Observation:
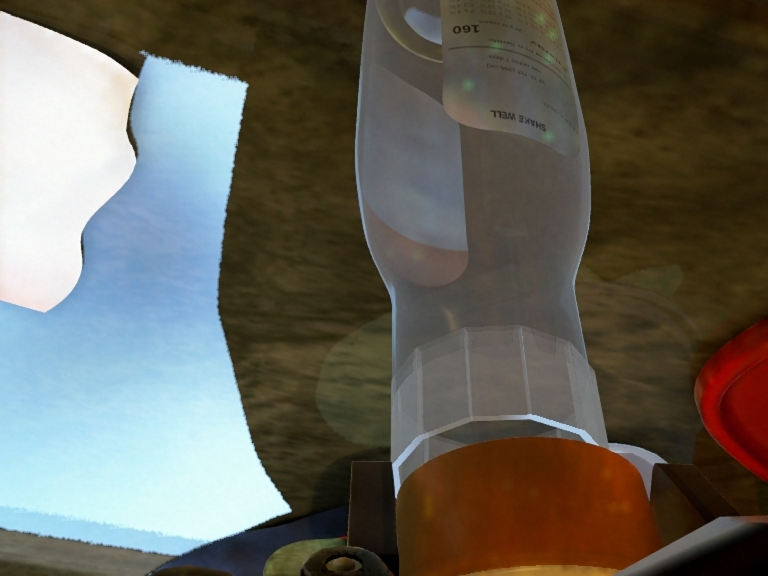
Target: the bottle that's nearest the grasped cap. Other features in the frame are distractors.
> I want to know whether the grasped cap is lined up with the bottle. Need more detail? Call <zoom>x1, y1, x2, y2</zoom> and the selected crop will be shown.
<zoom>290, 116, 750, 576</zoom>
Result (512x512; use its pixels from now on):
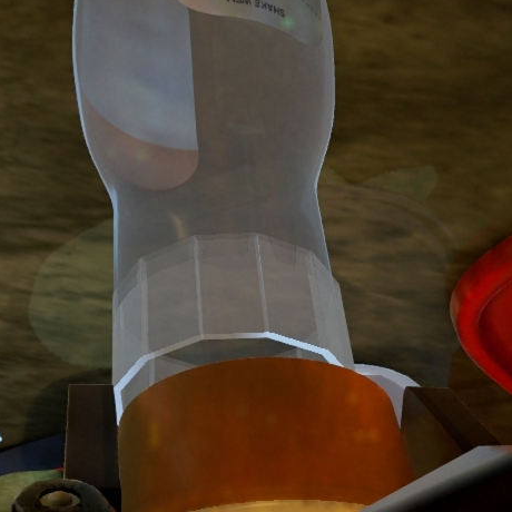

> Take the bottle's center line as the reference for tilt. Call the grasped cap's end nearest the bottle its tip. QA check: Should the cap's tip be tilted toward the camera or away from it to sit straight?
The tip should be tilted 4° away from the camera.

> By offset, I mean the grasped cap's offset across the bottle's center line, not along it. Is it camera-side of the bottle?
No.

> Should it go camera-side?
Yes.

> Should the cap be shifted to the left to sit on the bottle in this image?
Yes

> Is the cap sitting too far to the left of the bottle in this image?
No
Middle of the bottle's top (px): (234, 402)
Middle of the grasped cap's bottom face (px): (254, 426)
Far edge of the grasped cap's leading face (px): (259, 482)
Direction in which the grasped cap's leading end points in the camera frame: [-0.01, -0.77, 0.64]
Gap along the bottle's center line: 4 mm
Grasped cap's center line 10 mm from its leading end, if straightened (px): (260, 481)
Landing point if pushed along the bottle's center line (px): (252, 407)
